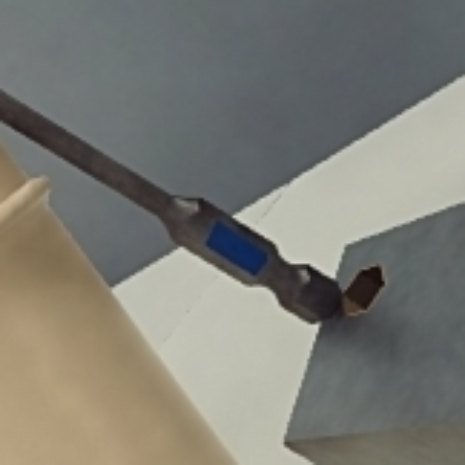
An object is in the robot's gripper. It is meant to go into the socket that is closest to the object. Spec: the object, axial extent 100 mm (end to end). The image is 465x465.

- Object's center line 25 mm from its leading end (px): [186, 219]
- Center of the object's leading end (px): [328, 306]
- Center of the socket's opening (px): [362, 290]

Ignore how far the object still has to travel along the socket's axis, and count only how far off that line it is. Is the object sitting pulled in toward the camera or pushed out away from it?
Pushed out away from the camera, 3.9 mm.

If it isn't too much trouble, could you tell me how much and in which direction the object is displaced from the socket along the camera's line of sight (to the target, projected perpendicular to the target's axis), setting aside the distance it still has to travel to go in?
3.9 mm away from the camera

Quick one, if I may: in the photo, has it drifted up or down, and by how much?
Down, 4.3 mm

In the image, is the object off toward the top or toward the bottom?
Bottom
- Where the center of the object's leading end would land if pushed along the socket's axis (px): [331, 308]
